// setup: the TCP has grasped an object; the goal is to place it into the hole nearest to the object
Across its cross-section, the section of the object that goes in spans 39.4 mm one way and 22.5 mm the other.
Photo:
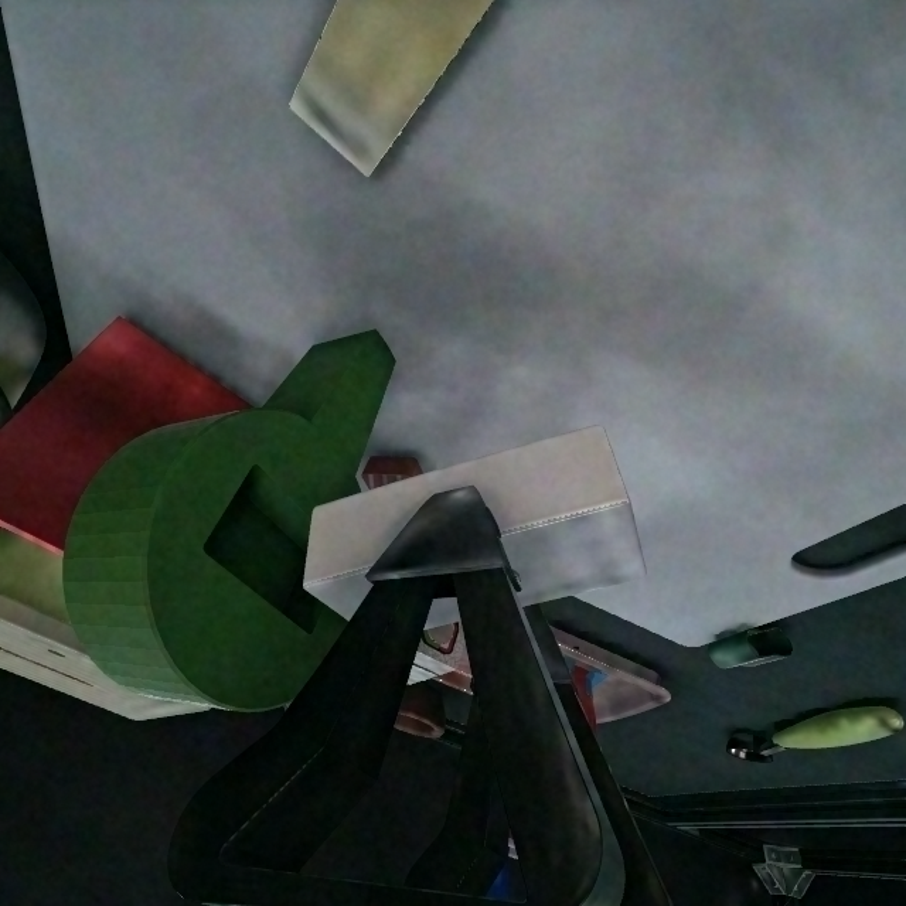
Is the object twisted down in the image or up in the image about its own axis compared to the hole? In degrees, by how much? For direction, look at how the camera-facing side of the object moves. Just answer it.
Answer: down, 7°
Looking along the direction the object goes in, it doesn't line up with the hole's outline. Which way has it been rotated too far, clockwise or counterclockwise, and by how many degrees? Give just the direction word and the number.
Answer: counterclockwise 7
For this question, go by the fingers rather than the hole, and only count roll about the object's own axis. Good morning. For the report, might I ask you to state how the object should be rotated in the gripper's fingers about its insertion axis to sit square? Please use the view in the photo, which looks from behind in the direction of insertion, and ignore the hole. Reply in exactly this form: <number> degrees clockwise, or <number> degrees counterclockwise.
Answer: 6 degrees clockwise
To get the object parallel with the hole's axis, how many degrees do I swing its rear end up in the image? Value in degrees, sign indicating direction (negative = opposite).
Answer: -13
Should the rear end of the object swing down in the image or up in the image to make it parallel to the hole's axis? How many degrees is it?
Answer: down, 13°
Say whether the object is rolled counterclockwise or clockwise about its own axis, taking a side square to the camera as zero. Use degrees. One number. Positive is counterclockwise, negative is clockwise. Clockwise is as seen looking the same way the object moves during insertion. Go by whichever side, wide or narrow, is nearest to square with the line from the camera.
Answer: -31
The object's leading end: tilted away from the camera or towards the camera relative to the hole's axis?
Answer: towards
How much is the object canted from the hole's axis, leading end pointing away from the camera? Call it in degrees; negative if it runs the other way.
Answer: -13
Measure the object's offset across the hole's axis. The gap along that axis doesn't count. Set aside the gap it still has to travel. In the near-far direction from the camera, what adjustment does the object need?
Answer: Move it nearer the camera.
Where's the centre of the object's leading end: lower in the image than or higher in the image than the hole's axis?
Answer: lower
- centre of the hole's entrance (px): (284, 552)
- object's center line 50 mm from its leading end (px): (522, 531)
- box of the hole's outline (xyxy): [201, 461, 345, 636]
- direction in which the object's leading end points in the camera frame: [-0.93, 0.28, 0.22]
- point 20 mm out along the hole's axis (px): (343, 550)
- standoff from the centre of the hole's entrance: 12.3 mm
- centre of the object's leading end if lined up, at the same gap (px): (319, 550)
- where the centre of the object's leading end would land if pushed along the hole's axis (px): (307, 578)
